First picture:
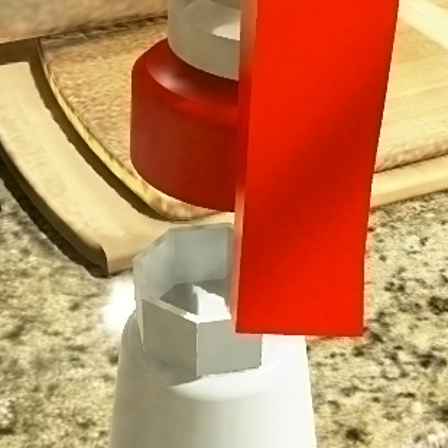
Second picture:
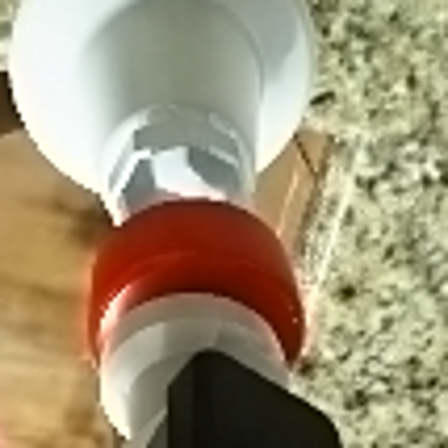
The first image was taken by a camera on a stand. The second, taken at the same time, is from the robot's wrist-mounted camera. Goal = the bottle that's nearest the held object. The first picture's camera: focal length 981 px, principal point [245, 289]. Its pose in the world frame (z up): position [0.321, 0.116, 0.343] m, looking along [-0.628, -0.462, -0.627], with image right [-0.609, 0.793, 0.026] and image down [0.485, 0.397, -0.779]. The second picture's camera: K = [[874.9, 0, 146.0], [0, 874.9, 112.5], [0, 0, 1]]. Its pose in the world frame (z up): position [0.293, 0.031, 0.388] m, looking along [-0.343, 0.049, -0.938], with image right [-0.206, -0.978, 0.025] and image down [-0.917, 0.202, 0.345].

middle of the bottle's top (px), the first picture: [213, 269]
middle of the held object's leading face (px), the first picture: [236, 156]
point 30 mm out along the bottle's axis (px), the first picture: [214, 106]
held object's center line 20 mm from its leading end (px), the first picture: [248, 33]
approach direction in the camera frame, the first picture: [-0.03, 0.78, 0.63]
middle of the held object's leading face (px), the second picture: [191, 285]
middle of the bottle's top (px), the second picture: [182, 206]
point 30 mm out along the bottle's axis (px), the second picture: [195, 294]
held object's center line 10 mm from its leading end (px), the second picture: [195, 323]
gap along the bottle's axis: 19.7 mm
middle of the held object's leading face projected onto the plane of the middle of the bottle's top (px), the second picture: [183, 228]
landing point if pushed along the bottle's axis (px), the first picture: [234, 257]
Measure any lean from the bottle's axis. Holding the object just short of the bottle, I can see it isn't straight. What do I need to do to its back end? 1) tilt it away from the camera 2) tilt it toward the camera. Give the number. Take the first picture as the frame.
2
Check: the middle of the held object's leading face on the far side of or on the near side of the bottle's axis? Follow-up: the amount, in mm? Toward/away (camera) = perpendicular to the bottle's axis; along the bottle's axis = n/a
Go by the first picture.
far side, 3.2 mm
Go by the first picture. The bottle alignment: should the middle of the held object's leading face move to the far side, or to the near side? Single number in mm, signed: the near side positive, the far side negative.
3.2
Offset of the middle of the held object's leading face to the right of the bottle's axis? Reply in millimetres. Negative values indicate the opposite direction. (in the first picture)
3.4
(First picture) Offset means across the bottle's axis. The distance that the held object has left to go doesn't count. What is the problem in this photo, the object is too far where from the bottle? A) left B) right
B
